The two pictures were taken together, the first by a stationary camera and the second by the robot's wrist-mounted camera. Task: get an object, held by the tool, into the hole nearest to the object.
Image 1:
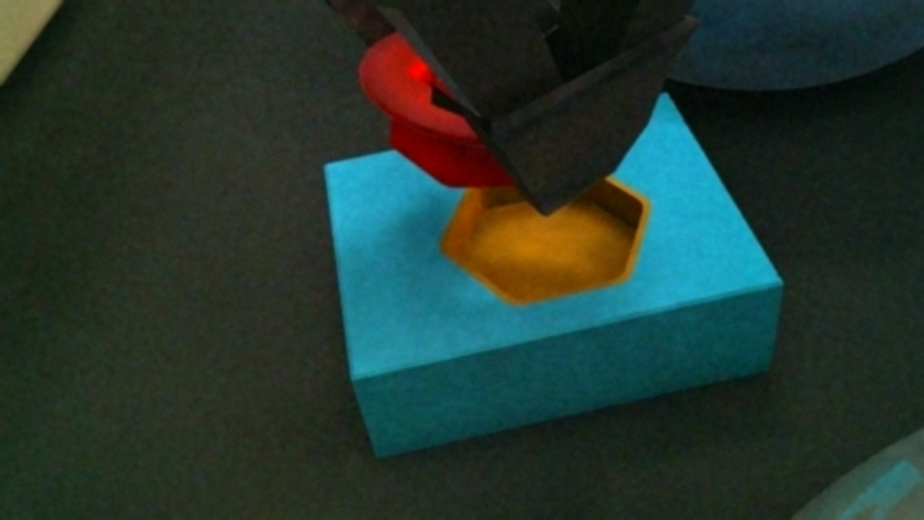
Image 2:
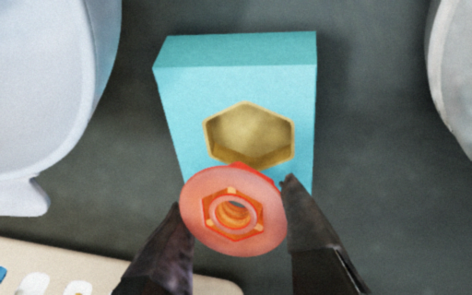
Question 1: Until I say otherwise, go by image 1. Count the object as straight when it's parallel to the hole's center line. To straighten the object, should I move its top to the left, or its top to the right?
Top to the left

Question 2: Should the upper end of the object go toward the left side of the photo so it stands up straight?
Yes

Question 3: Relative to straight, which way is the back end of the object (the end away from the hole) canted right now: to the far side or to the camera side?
Far side

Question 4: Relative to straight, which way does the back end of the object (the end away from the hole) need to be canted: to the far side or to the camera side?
Camera side

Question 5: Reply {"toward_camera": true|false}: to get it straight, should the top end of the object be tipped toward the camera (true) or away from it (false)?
{"toward_camera": true}

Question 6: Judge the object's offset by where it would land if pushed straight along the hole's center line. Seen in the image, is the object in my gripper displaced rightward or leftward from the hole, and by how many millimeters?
Leftward, 9.4 mm

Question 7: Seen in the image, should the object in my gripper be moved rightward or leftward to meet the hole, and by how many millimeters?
Rightward, 9.4 mm
